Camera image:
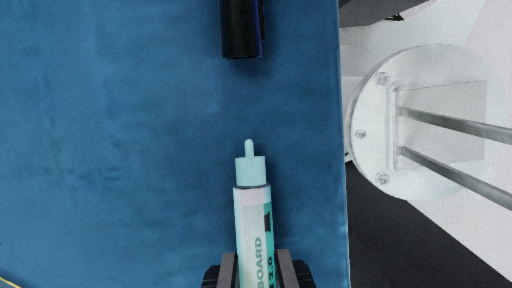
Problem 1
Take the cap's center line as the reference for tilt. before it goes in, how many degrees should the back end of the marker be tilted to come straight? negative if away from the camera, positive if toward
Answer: -12°
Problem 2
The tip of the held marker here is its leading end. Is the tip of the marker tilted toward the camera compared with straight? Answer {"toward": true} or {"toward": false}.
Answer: {"toward": false}
